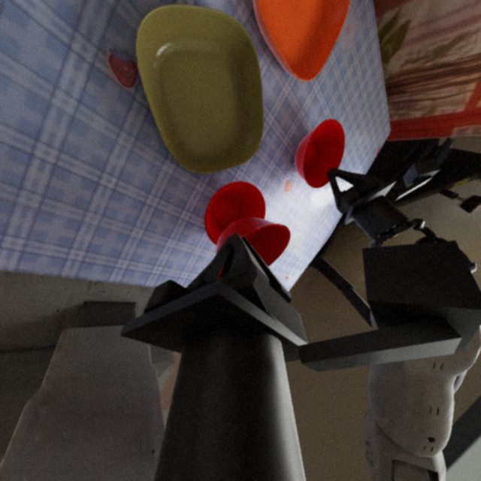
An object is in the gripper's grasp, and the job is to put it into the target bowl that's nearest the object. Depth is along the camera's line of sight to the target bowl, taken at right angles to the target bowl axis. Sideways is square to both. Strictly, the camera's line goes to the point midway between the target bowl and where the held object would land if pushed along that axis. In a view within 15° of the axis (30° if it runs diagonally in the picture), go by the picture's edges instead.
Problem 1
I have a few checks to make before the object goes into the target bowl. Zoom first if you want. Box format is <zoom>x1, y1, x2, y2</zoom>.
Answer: <zoom>150, 140, 290, 280</zoom>
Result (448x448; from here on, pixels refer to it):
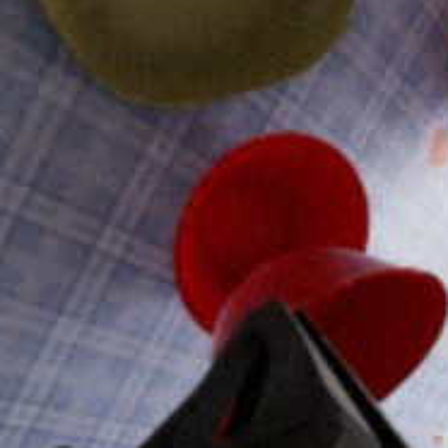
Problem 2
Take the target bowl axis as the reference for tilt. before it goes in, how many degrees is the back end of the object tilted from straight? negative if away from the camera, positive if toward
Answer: -12.6°
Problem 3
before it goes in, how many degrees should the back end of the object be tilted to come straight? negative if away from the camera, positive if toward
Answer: +12.6°
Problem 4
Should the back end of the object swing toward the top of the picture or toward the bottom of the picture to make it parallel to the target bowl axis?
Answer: Up
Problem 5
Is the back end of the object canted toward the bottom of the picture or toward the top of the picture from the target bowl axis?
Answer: Down
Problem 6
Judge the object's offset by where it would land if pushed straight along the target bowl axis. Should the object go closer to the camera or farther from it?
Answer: Farther
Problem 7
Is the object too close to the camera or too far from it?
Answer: Too close
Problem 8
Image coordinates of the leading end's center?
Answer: [280, 297]
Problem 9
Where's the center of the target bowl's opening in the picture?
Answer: [281, 249]
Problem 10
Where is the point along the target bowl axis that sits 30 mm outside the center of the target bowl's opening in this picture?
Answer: [314, 270]
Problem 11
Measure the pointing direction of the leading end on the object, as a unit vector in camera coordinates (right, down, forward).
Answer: [-0.47, -0.69, 0.55]
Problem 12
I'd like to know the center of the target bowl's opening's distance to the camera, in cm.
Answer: 26.1 cm
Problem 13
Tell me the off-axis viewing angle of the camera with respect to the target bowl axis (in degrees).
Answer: 36.2°
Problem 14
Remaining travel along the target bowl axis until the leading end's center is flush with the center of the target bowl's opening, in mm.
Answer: 27.2 mm
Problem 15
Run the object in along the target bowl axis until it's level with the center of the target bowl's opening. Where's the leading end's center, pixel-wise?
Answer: [253, 276]
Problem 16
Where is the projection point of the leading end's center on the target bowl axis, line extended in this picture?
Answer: [311, 267]
